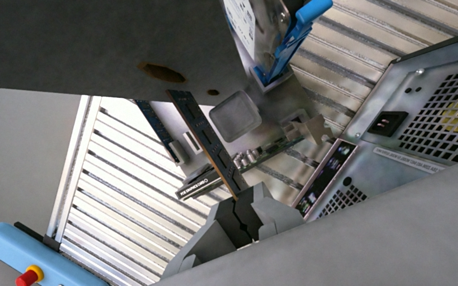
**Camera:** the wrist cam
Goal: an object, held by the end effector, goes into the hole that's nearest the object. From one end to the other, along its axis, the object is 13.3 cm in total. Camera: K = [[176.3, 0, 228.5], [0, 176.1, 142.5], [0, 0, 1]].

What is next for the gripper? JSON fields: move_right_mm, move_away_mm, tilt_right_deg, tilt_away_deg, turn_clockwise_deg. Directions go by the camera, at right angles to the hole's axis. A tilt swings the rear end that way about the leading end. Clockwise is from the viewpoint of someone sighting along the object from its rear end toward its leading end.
{"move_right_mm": -0.3, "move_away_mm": -14.2, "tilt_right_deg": 1, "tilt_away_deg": -5, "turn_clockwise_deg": 0}
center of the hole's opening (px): (168, 75)
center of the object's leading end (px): (179, 91)
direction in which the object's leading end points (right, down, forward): [-0.52, -0.84, -0.15]
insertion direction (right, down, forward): [-0.53, -0.84, -0.07]
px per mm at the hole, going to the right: 2.3
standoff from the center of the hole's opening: 3.6 mm
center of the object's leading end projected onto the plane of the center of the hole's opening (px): (175, 85)
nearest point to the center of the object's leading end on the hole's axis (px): (173, 82)
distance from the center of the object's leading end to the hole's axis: 14.2 mm
